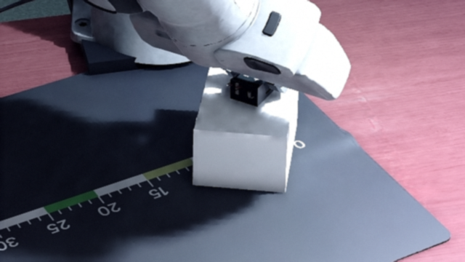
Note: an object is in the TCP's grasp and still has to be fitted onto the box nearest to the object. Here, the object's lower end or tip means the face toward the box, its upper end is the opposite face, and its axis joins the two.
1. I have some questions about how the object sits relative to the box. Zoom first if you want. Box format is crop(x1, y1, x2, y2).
crop(140, 0, 380, 240)
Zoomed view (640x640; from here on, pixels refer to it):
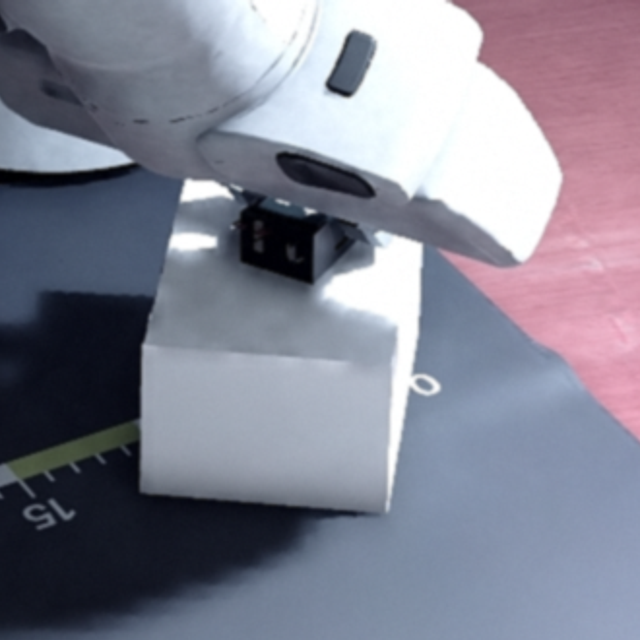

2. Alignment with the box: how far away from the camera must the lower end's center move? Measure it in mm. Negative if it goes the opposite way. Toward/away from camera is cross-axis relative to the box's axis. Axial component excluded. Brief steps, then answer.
Lower end at [315, 235], box at [286, 265]
Gap along the axis ≈ 1.9 mm
Pushed straight on, it lands at [315, 239]
Its miss has a component of 26.2 px away from the camera
Scale that way ≈ 1.65 px/mm
Offset = 26.2 / 1.65 = 15.9 mm
Answer: -15.9

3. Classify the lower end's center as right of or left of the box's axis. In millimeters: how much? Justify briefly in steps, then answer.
Lower end at [315, 235], box at [286, 265]
Gap along the axis ≈ 1.9 mm
Pushed straight on, it lands at [315, 239]
Its miss has a component of 28.7 px right
Scale that way ≈ 2.9 px/mm
Offset = 28.7 / 2.9 = 9.9 mm
Answer: Right, 9.9 mm

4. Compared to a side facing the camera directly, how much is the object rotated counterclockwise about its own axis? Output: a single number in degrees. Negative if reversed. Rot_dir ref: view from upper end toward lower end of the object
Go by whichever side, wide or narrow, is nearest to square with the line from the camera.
-29

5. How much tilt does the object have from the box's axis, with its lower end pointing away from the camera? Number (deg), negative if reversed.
-1

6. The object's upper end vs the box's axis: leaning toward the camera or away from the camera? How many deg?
Away, 1 degree
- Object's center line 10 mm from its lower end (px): [315, 211]
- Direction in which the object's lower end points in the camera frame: [0.00, 0.82, 0.57]
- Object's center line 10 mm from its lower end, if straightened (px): [315, 211]
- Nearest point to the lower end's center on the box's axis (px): [286, 261]
